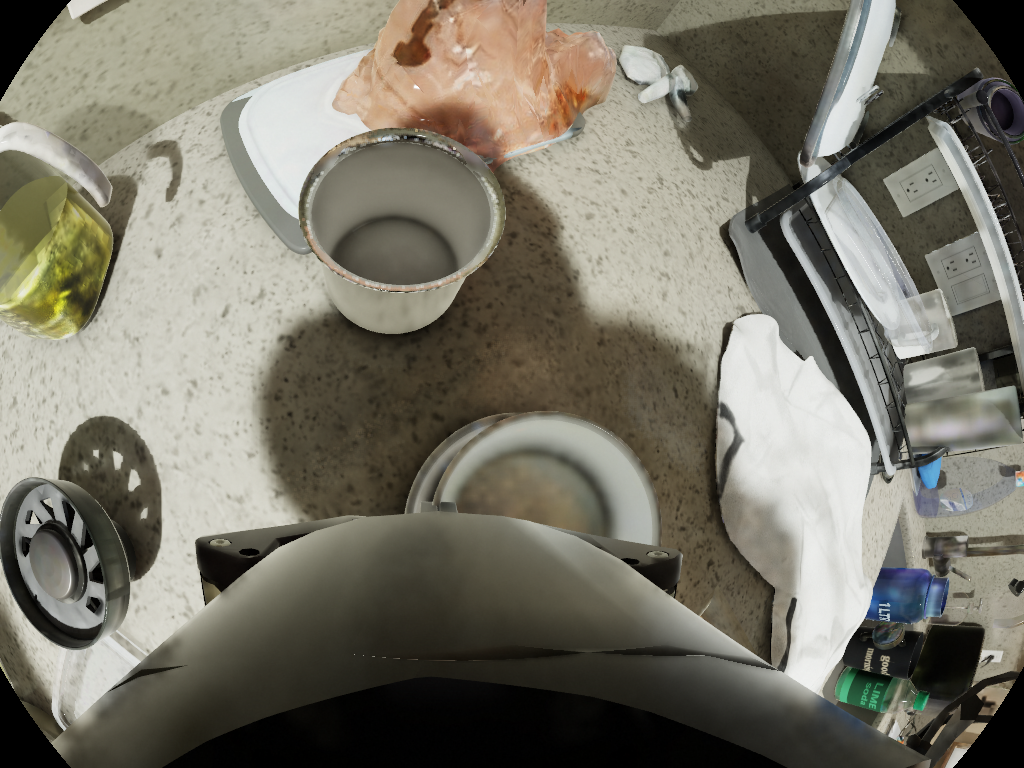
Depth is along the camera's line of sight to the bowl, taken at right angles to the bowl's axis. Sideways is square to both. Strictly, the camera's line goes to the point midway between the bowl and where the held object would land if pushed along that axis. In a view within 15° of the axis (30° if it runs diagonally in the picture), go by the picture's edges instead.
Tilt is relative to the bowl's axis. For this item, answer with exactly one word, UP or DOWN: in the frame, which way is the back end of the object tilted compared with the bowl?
UP
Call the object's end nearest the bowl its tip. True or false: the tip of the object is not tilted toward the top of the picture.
True
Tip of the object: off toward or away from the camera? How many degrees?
Away, 8°
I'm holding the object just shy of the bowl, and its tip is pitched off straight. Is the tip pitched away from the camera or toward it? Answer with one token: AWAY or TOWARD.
AWAY
